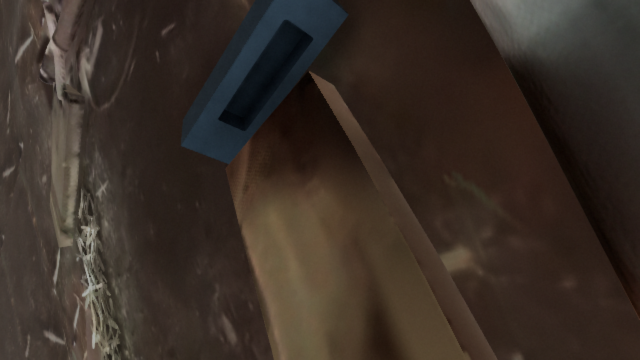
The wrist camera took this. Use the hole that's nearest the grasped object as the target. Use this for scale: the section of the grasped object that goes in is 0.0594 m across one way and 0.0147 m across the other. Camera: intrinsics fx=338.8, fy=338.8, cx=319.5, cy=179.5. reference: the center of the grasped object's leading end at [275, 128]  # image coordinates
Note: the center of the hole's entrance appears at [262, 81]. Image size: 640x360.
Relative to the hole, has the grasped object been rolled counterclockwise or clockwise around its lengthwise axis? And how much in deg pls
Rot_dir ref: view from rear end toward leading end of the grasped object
clockwise, 1°
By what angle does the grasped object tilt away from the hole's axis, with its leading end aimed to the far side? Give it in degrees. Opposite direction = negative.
-7
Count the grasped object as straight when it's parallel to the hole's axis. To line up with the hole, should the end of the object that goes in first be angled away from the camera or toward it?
away
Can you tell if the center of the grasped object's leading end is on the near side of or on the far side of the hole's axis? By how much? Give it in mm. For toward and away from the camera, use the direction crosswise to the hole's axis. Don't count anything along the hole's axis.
far side, 2 mm
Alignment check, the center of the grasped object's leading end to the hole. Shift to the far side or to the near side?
near side
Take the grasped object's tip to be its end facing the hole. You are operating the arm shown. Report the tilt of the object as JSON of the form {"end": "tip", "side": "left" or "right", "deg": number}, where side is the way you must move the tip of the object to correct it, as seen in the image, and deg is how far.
{"end": "tip", "side": "right", "deg": 4}
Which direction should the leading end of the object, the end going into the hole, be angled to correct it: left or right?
right
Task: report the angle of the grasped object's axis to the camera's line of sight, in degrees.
44°
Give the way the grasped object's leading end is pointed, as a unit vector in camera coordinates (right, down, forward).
[-0.31, -0.75, 0.58]
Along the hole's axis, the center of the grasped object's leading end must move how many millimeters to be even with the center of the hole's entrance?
36 mm
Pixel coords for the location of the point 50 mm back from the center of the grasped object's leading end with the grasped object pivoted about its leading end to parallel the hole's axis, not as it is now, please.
[296, 220]
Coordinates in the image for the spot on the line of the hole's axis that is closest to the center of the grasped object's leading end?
[272, 124]
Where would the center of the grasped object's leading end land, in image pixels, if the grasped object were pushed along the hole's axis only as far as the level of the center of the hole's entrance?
[265, 85]
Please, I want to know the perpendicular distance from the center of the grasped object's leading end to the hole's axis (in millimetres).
2 mm
